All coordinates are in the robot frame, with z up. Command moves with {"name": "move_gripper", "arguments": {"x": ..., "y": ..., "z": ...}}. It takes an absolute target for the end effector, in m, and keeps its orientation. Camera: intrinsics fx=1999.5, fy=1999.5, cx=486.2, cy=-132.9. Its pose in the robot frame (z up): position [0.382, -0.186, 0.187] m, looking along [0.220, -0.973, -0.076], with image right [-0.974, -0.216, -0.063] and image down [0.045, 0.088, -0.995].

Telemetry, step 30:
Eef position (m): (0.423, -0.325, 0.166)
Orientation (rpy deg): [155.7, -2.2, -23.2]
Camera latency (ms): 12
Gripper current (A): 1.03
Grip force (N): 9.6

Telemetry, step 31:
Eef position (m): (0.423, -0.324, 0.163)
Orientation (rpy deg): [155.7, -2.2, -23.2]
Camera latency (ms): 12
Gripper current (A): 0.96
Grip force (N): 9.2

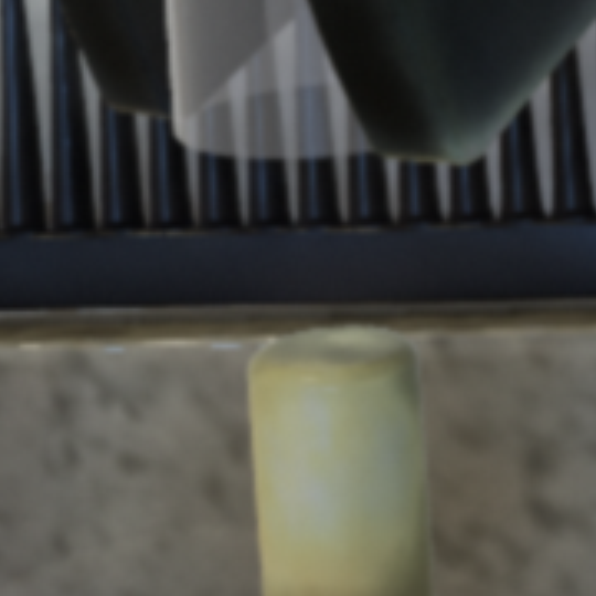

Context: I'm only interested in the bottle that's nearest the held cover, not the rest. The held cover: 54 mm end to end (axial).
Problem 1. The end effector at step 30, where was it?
(0.423, -0.325, 0.166)

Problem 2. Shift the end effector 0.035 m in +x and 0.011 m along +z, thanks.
{"name": "move_gripper", "arguments": {"x": 0.458, "y": -0.324, "z": 0.174}}

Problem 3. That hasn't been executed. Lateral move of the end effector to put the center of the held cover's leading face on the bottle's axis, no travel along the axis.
{"name": "move_gripper", "arguments": {"x": 0.423, "y": -0.322, "z": 0.163}}

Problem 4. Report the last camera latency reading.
12 ms
